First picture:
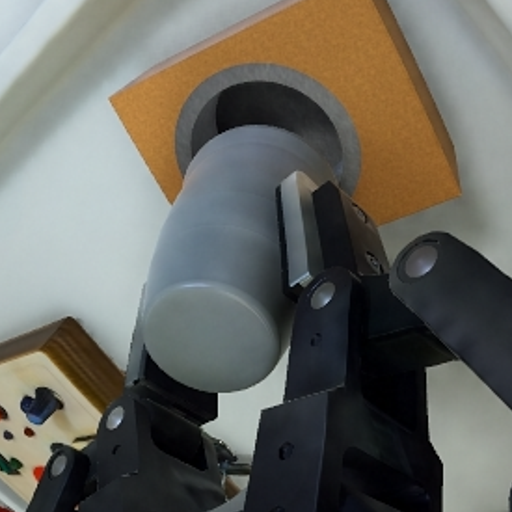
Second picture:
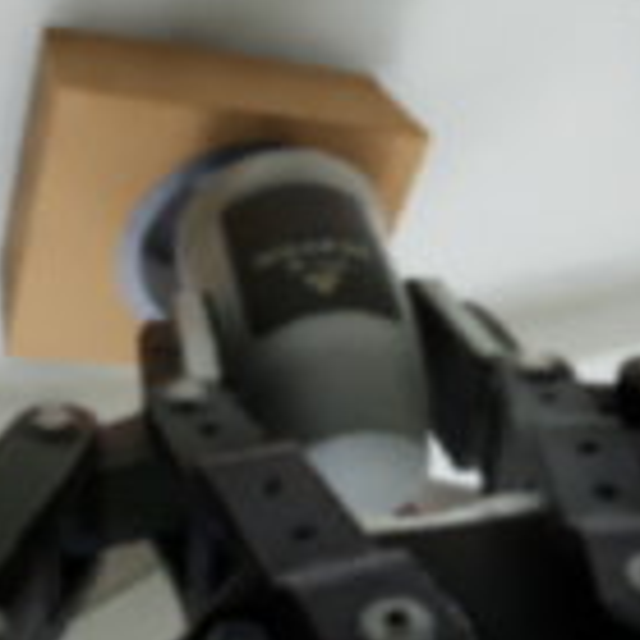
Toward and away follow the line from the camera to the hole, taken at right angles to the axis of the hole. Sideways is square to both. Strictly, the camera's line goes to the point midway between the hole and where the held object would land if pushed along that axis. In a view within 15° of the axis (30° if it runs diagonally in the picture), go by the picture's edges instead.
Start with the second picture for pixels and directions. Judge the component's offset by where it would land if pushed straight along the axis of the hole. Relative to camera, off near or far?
Near
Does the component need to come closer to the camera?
No.
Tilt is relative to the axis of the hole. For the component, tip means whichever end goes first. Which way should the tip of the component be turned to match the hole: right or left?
Left
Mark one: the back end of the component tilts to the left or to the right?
left
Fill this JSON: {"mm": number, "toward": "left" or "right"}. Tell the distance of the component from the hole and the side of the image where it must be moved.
{"mm": 9.4, "toward": "left"}
